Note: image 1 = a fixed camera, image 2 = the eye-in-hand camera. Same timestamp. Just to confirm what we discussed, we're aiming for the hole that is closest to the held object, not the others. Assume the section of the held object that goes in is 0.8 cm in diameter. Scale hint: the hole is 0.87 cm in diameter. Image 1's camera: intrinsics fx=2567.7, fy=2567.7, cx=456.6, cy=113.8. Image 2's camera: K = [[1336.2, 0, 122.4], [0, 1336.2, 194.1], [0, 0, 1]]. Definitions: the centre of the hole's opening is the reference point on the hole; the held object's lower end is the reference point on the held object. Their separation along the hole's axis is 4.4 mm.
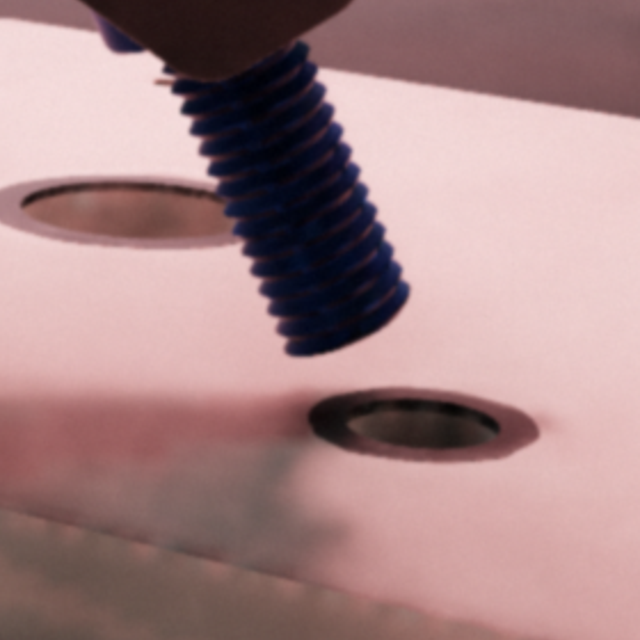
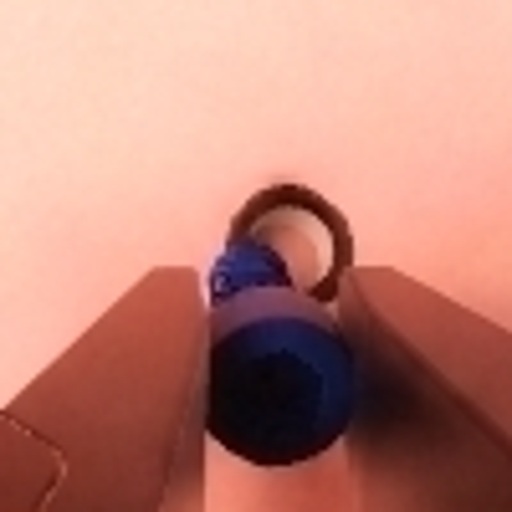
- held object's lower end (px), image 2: (248, 280)
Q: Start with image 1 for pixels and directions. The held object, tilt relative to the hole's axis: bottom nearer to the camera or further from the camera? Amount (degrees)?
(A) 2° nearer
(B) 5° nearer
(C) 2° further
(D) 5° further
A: D
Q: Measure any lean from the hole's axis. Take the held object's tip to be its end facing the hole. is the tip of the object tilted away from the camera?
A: yes
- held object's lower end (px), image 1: (349, 323)
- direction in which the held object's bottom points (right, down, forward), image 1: [0.36, 0.89, 0.26]
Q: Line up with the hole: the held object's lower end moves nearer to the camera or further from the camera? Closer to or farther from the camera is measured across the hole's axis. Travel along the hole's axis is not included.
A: nearer
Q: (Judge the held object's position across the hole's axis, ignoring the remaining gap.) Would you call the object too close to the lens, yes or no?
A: No
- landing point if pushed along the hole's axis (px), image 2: (244, 286)
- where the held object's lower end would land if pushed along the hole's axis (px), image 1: (343, 396)
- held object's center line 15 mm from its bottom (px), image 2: (262, 335)
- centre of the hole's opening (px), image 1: (422, 423)
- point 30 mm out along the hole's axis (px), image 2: (333, 187)
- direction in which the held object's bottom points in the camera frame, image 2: [0.01, -0.25, 0.97]
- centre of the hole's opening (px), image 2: (290, 248)
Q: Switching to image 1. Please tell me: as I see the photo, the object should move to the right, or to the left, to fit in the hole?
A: To the right
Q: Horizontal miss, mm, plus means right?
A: -4.6 mm
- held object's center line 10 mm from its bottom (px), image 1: (282, 168)
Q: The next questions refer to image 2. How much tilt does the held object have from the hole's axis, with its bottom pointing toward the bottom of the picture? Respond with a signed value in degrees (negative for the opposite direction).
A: -26
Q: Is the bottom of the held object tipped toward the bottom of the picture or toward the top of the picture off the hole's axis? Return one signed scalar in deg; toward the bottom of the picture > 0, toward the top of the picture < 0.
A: -26
